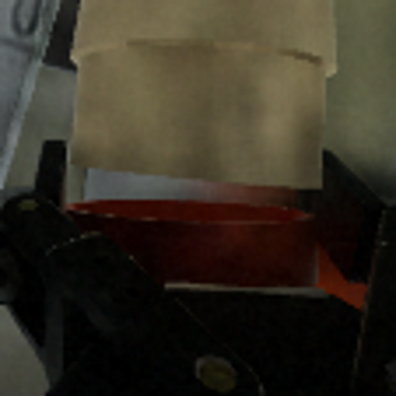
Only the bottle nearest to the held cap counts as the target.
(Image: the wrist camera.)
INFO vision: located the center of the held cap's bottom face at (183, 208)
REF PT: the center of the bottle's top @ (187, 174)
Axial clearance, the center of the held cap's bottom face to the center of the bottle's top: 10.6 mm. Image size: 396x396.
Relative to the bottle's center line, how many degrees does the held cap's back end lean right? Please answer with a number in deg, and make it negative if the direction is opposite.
4

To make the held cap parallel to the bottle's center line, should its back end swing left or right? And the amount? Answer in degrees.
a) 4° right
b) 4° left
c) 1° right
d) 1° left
b
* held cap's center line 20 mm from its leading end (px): (183, 275)
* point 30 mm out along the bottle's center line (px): (180, 282)
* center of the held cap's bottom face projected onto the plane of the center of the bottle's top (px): (186, 173)
